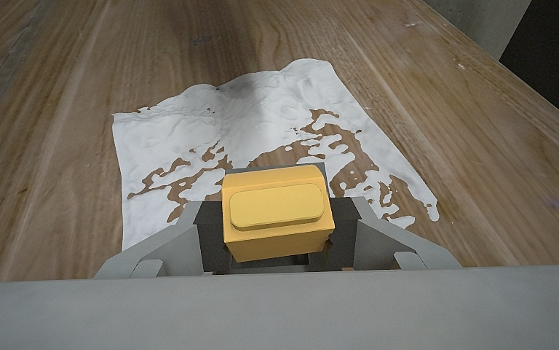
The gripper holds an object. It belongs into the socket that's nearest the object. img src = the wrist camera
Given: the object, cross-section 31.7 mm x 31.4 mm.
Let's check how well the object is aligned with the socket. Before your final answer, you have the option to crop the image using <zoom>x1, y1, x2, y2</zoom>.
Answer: <zoom>160, 90, 410, 340</zoom>
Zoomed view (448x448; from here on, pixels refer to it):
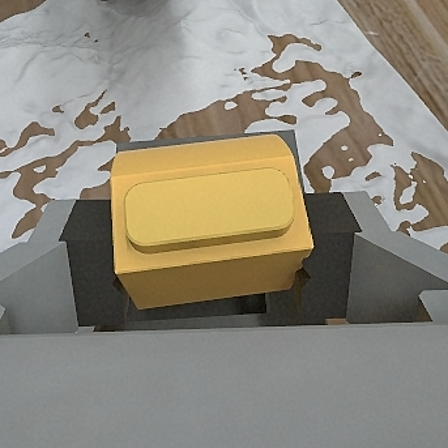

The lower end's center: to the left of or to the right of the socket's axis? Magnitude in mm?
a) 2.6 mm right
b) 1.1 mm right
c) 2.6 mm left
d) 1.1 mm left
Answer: a

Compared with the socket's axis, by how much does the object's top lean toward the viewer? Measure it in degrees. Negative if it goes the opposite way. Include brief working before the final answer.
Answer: If it were straight, the object would be seen about 31° from end-on
It's seen about 19° from end-on
Its top leans 31 - 19 = 12° toward the viewer, so its lower end points away from the viewer
So: 12

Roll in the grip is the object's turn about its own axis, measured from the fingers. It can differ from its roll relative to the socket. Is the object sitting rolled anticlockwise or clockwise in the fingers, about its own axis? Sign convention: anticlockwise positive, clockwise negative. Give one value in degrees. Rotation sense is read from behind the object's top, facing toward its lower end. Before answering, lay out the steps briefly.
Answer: Across its lower end, its midline runs from (132, 236) to (276, 218)
Square in the fingers, that would run from (132, 229) to (277, 225)
So it's rolled about 6° anticlockwise
So: 6

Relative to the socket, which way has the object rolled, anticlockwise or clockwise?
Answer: Anticlockwise

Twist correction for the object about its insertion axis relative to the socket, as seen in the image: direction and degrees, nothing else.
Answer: clockwise 5°

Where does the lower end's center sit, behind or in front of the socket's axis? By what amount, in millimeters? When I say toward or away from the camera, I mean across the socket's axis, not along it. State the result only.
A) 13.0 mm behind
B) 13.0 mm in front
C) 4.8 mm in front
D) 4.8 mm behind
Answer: C

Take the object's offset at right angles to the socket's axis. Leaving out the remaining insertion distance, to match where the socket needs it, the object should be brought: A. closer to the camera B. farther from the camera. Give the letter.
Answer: B
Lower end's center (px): (205, 227)
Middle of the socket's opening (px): (198, 253)
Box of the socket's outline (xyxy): [129, 195, 270, 321]
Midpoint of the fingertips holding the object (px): (209, 223)
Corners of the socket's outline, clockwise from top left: (136, 203), (258, 195), (270, 312), (129, 321)
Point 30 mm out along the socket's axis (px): (185, 186)
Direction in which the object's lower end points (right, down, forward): [0.00, 0.46, 0.89]
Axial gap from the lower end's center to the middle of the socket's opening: 20.3 mm
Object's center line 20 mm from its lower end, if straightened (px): (196, 173)
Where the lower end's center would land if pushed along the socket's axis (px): (212, 268)
